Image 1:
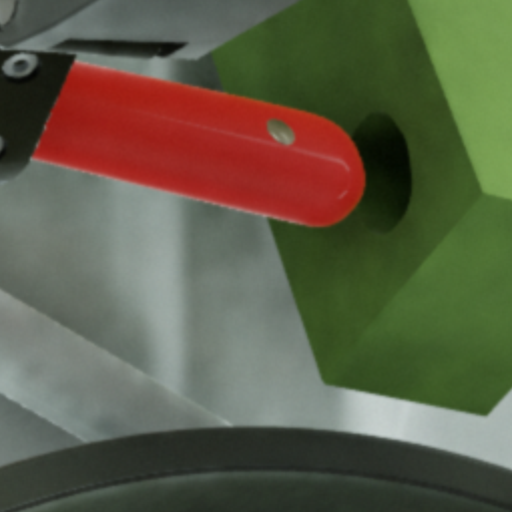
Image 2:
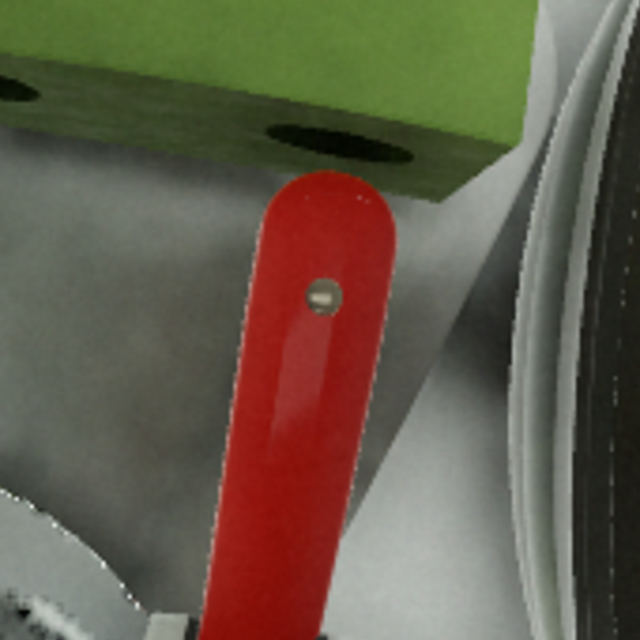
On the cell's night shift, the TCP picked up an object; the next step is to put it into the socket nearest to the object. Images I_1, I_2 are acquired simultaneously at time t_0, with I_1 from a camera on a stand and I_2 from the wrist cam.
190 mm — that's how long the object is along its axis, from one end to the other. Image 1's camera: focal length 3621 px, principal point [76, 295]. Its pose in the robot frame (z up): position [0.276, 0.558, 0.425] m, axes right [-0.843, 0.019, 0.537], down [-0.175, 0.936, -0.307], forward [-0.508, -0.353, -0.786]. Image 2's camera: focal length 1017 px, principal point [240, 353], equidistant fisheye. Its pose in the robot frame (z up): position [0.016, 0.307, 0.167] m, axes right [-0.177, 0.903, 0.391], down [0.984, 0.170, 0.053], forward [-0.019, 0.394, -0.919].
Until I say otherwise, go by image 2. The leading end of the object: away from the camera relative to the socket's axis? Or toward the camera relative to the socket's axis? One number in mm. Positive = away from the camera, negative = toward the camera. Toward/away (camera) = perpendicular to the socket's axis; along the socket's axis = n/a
1.8
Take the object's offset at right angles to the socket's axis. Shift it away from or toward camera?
Toward
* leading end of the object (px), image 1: [355, 180]
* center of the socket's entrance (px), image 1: [379, 172]
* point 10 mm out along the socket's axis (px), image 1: [321, 158]
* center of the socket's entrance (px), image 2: [339, 145]
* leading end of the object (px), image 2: [339, 173]
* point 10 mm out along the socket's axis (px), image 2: [326, 221]
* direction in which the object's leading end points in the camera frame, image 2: [0.17, -0.98, 0.02]
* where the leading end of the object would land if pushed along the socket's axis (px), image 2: [343, 149]
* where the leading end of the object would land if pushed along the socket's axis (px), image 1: [374, 184]
